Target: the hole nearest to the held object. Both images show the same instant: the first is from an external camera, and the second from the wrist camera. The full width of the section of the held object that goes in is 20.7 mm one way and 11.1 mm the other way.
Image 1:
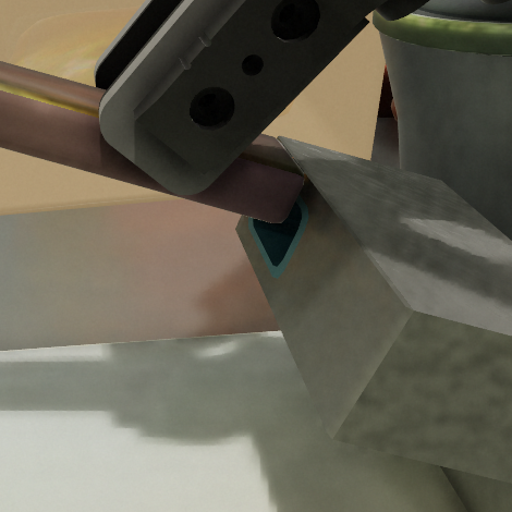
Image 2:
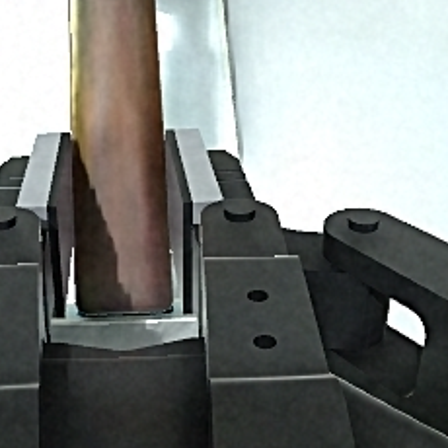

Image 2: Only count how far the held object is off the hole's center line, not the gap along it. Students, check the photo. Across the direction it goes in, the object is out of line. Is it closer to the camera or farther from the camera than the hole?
Closer
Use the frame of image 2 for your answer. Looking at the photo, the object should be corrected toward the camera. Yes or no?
No
